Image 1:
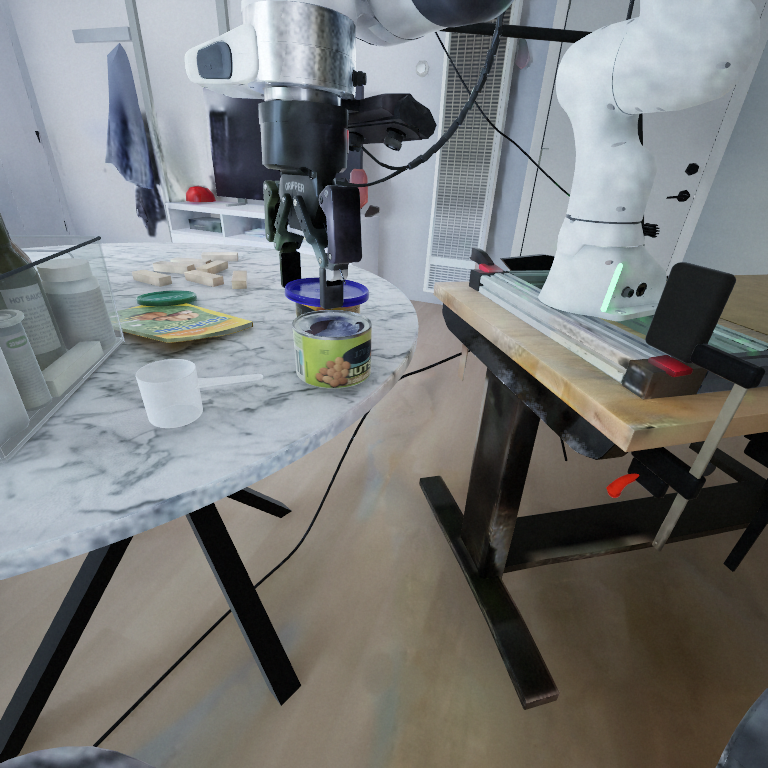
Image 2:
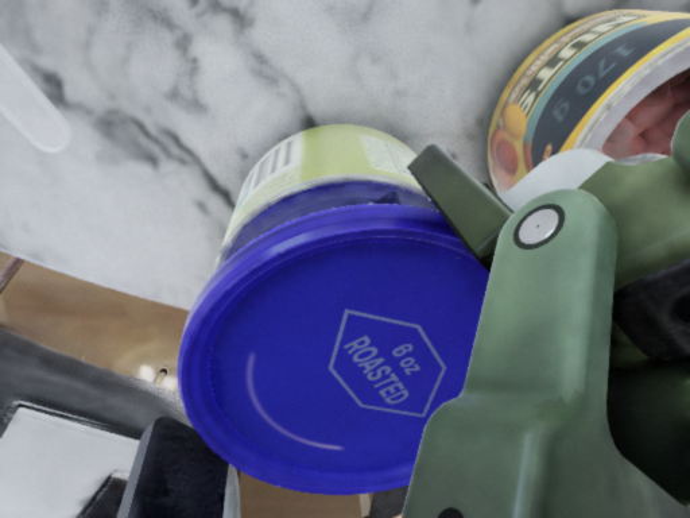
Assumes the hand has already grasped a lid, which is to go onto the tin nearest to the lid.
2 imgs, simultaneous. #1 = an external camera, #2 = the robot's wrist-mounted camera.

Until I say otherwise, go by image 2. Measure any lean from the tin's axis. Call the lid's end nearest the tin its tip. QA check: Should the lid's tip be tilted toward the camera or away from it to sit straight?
The tip should be tilted 2° away from the camera.

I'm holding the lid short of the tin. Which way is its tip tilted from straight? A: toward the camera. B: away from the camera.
A

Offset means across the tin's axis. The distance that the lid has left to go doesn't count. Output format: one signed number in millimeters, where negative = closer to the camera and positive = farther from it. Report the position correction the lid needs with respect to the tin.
4.9

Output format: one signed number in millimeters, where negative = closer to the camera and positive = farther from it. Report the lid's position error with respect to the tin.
-4.9

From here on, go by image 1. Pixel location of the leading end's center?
(327, 294)

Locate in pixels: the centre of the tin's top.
(332, 322)

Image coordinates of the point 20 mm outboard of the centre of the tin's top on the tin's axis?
(332, 304)

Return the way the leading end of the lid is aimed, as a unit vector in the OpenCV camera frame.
[-0.08, 0.88, 0.47]

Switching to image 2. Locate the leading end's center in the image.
(364, 363)

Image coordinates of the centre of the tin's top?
(350, 309)

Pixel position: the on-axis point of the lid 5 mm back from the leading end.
(367, 378)

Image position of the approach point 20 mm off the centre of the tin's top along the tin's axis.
(358, 353)

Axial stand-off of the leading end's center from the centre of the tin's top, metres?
0.0296 m

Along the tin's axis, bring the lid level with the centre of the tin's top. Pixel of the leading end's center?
(352, 295)

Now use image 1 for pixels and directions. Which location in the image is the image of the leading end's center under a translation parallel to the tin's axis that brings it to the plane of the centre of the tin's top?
(328, 321)
